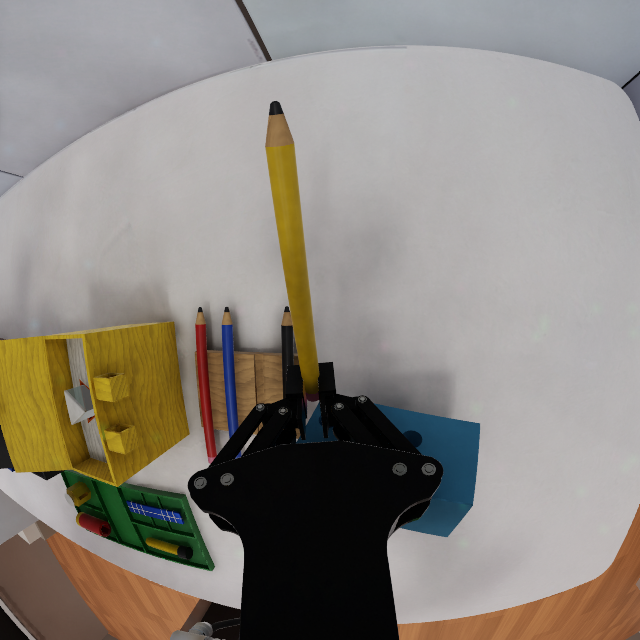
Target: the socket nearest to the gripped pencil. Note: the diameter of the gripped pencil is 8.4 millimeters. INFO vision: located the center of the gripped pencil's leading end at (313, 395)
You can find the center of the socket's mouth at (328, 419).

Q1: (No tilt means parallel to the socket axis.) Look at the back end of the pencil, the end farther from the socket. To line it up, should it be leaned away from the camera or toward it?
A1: Away
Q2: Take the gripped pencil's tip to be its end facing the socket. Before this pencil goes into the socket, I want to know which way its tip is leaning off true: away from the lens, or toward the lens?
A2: Away from the lens
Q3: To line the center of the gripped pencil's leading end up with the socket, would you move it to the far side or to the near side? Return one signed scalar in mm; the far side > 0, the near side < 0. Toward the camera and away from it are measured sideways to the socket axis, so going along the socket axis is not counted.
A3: 3.5
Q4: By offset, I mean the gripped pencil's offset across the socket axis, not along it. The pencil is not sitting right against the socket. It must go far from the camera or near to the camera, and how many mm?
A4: Far from the camera, by 3.5 mm.
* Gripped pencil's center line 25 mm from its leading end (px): (308, 363)
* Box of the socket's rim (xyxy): [318, 411, 339, 427]
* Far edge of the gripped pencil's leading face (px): (312, 389)
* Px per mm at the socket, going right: 1.8
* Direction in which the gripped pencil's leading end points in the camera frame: [0.07, 0.75, 0.65]
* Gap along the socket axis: 25.2 mm
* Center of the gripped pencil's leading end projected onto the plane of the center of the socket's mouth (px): (317, 425)
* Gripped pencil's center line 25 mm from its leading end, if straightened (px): (308, 358)
